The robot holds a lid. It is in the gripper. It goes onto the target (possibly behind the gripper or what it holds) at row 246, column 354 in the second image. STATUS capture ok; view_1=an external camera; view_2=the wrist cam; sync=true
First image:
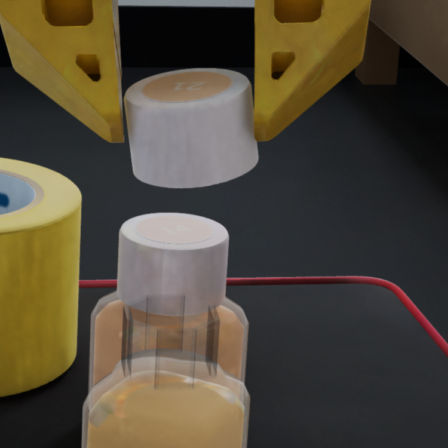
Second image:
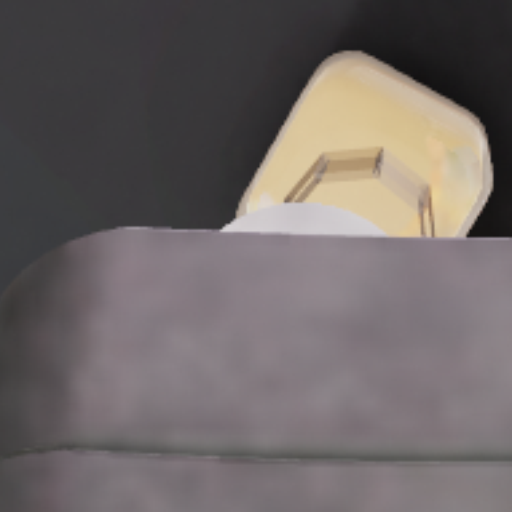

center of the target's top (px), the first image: (171, 312)
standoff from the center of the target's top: 36 mm
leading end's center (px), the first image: (195, 165)
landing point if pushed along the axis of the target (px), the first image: (187, 314)
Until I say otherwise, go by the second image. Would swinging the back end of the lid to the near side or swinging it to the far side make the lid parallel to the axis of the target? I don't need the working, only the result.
far side
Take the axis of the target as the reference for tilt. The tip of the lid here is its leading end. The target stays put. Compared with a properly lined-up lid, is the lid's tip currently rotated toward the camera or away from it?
The tip is rotated 5° away from the camera.
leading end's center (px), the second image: (300, 322)
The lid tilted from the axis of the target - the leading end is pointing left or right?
left
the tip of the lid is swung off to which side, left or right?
left
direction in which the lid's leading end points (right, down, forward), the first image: [0.09, 0.92, 0.38]
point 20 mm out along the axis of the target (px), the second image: (343, 289)
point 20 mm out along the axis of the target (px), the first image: (175, 231)
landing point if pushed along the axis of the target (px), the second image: (327, 237)
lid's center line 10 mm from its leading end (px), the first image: (191, 123)
